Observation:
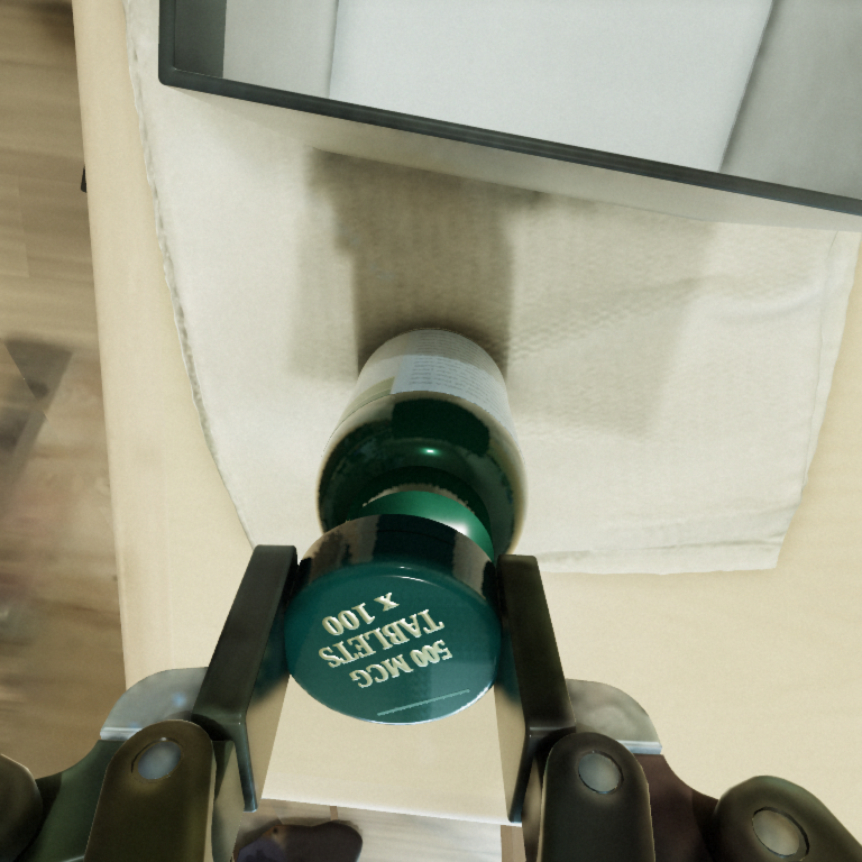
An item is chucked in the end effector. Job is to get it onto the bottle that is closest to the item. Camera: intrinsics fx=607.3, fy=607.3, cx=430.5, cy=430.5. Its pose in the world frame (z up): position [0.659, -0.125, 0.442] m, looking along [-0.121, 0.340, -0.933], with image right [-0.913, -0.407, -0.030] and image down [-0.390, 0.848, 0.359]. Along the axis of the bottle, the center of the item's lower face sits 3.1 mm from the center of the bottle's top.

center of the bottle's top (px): [415, 561]
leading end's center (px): [398, 596]
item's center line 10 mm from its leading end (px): [393, 636]
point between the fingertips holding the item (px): [396, 584]
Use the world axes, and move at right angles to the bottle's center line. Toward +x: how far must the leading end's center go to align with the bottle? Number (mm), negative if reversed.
-0.5
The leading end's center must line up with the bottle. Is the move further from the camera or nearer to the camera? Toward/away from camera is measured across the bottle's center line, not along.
nearer
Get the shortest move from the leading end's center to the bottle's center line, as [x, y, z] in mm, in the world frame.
[-0.5, -6.7, 0.0]
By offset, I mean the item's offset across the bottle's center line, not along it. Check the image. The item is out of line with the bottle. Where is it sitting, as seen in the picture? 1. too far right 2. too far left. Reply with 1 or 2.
2
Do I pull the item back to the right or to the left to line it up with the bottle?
right
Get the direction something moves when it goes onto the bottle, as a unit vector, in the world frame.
[0.00, 0.00, -1.00]
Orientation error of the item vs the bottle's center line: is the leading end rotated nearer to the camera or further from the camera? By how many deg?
nearer, 7°
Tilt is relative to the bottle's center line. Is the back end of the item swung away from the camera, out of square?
Yes
